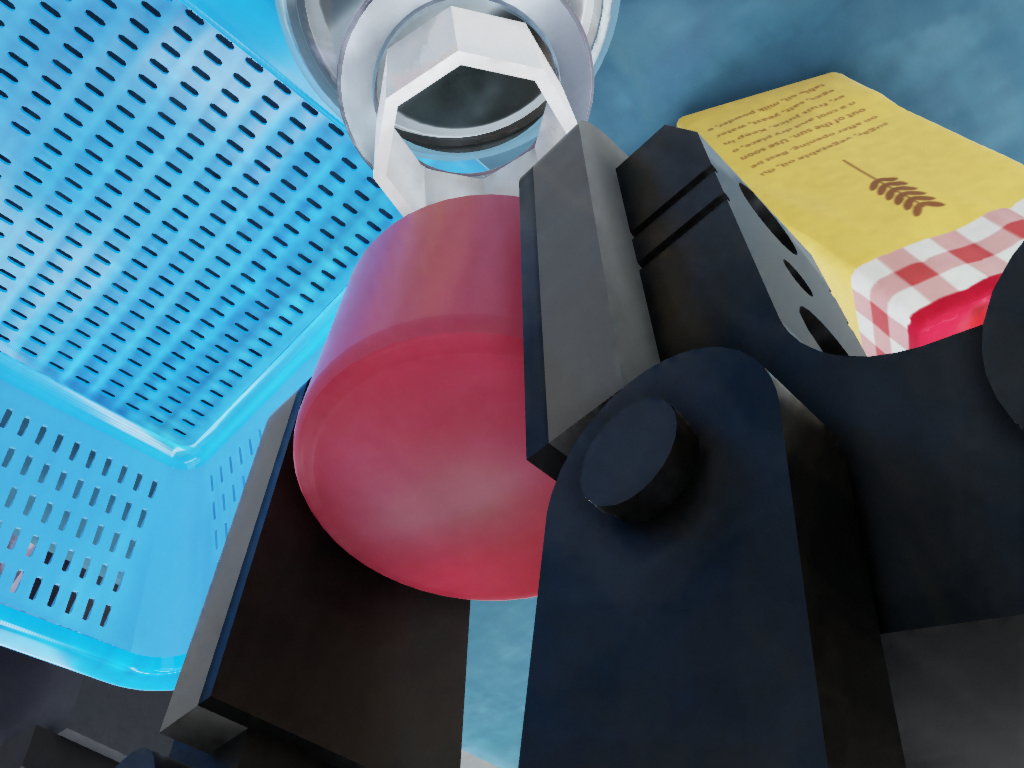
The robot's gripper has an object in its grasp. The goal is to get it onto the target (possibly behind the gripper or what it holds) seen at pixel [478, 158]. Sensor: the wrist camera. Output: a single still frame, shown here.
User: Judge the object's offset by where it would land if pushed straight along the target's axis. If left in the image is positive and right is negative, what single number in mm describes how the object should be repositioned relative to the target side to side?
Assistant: -1.1 mm
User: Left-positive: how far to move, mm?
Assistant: -1.1 mm
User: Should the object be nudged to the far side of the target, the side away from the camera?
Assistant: No
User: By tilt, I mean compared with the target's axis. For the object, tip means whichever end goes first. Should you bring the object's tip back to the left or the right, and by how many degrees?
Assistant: The left, 9°
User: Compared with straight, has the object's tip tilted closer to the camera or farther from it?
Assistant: Farther from the camera.
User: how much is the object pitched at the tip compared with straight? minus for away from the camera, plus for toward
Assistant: -2°
